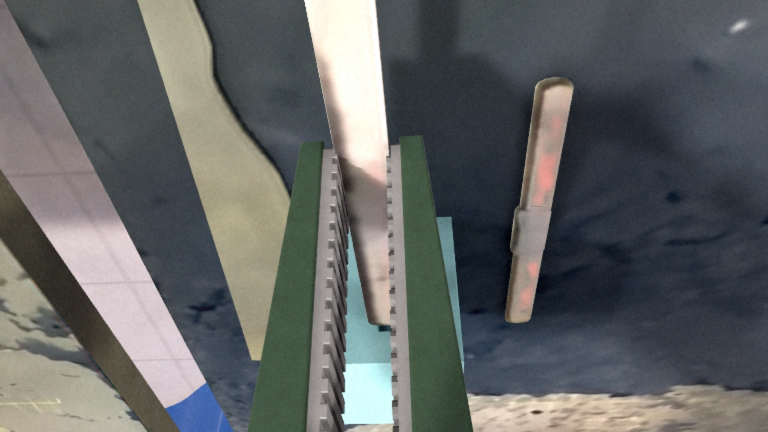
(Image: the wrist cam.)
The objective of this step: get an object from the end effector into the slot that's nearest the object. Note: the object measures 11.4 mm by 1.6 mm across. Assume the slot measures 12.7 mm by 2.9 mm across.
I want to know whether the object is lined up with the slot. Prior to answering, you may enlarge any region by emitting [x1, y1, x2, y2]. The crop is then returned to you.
[320, 210, 460, 350]
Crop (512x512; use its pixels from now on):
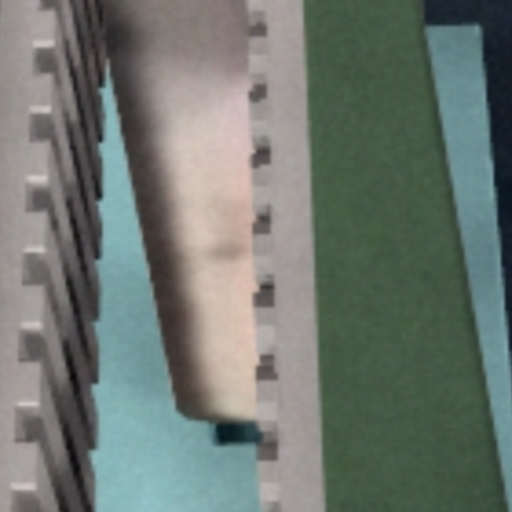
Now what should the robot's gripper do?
Tilt the object's rear end 8° away from the camera, pivoting on its leading end. Roll it 3° clockwise, as seen from its rear end. Move the object 3.2 mm right and 0.5 mm towards the camera. Then guide it straight in.
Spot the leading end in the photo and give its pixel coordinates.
[244, 415]
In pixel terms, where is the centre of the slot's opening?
[282, 429]
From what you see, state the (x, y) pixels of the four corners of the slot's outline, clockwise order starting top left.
[209, 417], [355, 413], [356, 441], [208, 445]
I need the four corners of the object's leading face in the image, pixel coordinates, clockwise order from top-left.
[188, 411], [299, 403], [300, 420], [189, 428]
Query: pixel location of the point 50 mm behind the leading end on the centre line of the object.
[196, 86]
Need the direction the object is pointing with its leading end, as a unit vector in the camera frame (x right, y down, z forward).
[0.07, 0.59, 0.80]
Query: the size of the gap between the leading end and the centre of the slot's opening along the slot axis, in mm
1.8 mm
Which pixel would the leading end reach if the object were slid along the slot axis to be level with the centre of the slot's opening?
[245, 427]
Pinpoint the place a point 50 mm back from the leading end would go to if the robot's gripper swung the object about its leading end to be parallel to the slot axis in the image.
[201, 11]
